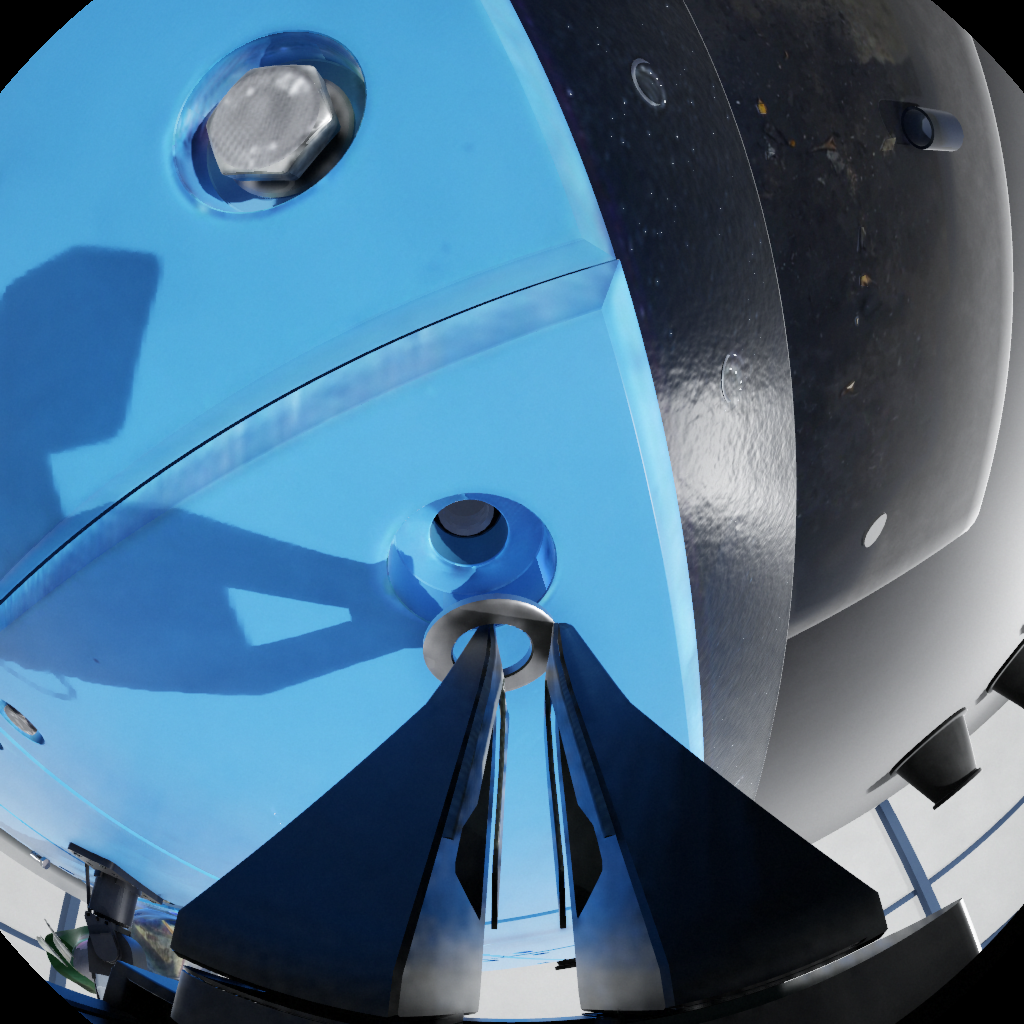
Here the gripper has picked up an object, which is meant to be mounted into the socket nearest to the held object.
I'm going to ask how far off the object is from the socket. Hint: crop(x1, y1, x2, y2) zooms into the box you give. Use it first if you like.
crop(320, 420, 640, 740)
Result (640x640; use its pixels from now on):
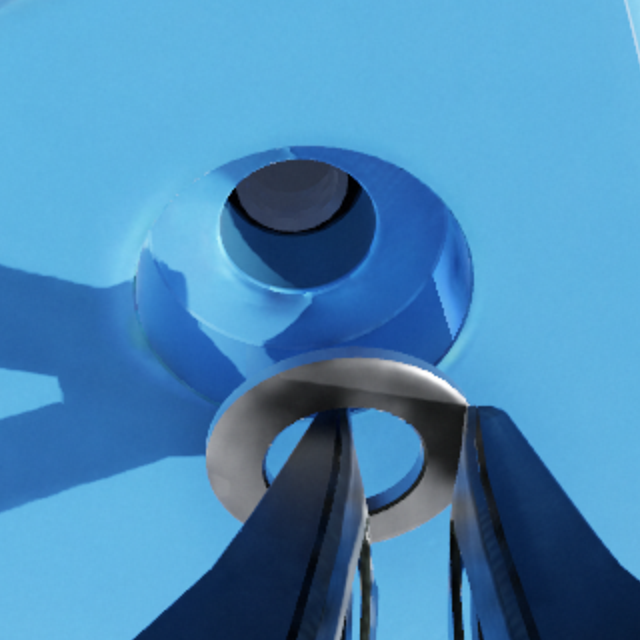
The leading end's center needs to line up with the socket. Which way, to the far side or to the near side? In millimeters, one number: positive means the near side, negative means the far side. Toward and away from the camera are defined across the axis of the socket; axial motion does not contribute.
9.2
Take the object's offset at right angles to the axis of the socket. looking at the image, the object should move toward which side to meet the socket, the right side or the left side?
the left side
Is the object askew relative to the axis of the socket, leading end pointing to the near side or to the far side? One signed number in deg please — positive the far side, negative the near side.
1
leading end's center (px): (342, 449)
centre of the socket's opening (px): (305, 299)
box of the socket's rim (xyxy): [134, 149, 472, 420]
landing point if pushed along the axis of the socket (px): (330, 356)
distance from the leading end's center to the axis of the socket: 9.5 mm
